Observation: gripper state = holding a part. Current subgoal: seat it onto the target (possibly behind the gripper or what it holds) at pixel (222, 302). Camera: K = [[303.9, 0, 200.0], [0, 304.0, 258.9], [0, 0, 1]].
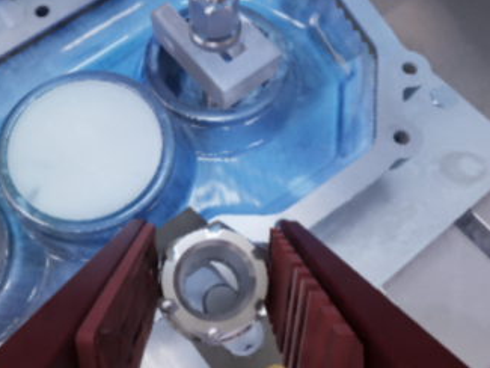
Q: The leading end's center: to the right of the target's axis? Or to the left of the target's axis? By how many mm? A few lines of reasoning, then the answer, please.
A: Leading end at (211, 287), target at (222, 302)
Gap along the axis ≈ 26.7 mm
Pushed straight on, it lands at (209, 296)
Its miss has a component of 12.1 px to the left
Scale that way ≈ 2.66 px/mm
Offset = 12.1 / 2.66 = 4.5 mm
Final answer: left, 4.5 mm

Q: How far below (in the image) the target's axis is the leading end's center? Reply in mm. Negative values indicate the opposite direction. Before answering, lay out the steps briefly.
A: Leading end at (211, 287), target at (222, 302)
Gap along the axis ≈ 26.7 mm
Pushed straight on, it lands at (209, 296)
Its miss has a component of 5.6 px toward the top of the picture
Scale that way ≈ 2.67 px/mm
Offset = 5.6 / 2.67 = 2.1 mm
Final answer: -2.1

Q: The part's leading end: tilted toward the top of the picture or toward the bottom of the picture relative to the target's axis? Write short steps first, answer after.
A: Leading end at (211, 287)
20 mm back along its center line: (213, 281)
If it were straight, that would be at (213, 276)
The difference has a component of 5.5 px toward the bottom of the picture
At about 4.37 px/mm, that's 5.5 / 4.37 = 1.3 mm
Its rear end leans asin(1.3 / 20) = 4° that way, so its leading end points toward the top of the picture
Final answer: up

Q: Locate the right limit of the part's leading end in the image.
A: (266, 287)

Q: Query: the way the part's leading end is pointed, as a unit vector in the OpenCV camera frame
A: [0.01, 0.16, 0.99]

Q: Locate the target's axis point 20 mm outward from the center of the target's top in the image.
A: (225, 297)
